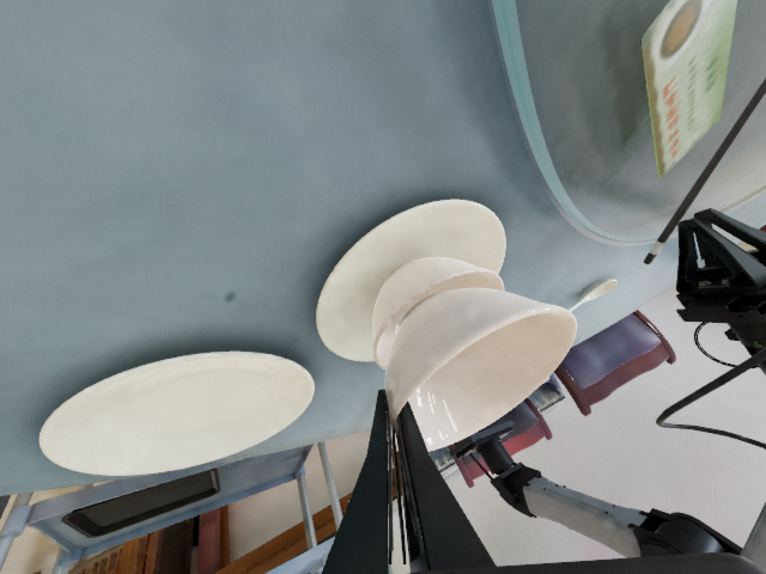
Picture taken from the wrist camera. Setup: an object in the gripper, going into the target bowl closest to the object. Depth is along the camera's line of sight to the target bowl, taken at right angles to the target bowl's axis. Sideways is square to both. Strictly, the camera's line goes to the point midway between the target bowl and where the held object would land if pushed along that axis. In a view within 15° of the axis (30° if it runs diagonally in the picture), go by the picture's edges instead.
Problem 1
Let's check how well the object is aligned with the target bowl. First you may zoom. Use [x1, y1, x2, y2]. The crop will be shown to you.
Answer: [280, 130, 590, 440]
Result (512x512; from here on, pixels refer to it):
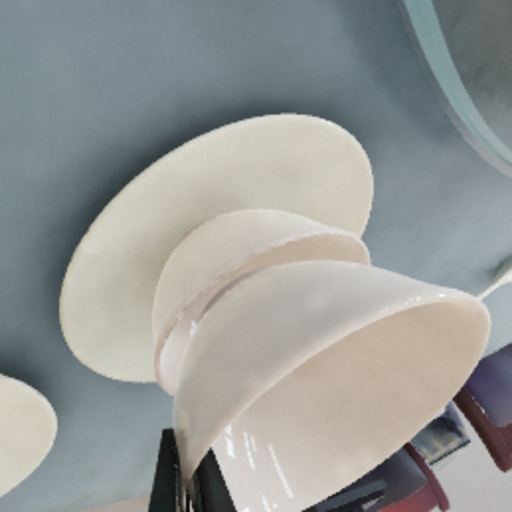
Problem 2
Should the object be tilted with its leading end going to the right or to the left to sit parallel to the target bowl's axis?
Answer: right
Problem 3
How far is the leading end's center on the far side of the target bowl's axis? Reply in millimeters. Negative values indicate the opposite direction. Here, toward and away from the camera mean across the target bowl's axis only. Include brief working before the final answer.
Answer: Leading end at (250, 315), target bowl at (266, 327)
Gap along the axis ≈ 5.0 mm
Pushed straight in, it lands at (244, 306)
Its miss has a component of 29.6 px nearer to the camera
Scale that way ≈ 1.09 px/mm
Offset = 29.6 / 1.09 = 27.2 mm
So: -27.2
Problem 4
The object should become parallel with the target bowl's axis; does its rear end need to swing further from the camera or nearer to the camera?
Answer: further
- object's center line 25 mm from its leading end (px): (286, 361)
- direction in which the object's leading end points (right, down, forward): [-0.38, -0.57, 0.73]
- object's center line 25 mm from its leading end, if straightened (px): (286, 365)
